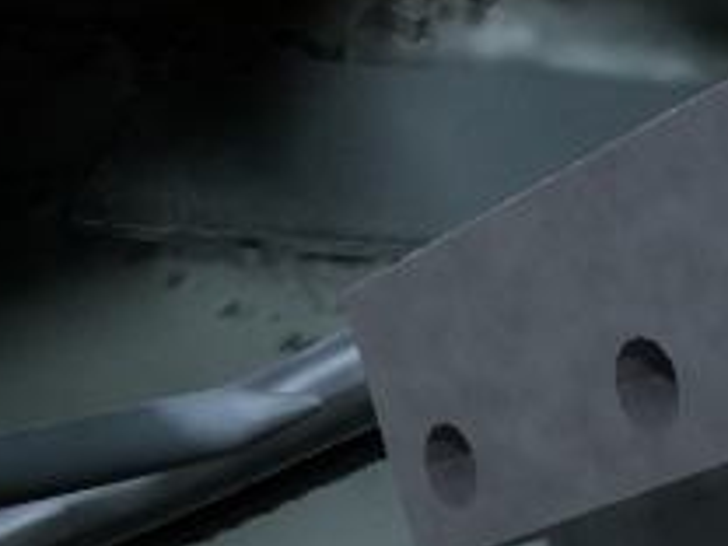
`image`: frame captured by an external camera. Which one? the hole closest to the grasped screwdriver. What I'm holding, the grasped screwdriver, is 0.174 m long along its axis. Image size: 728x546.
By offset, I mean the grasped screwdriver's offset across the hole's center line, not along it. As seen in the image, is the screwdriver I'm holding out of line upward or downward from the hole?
upward

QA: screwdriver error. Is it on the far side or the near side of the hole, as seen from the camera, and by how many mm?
Far side, 5 mm
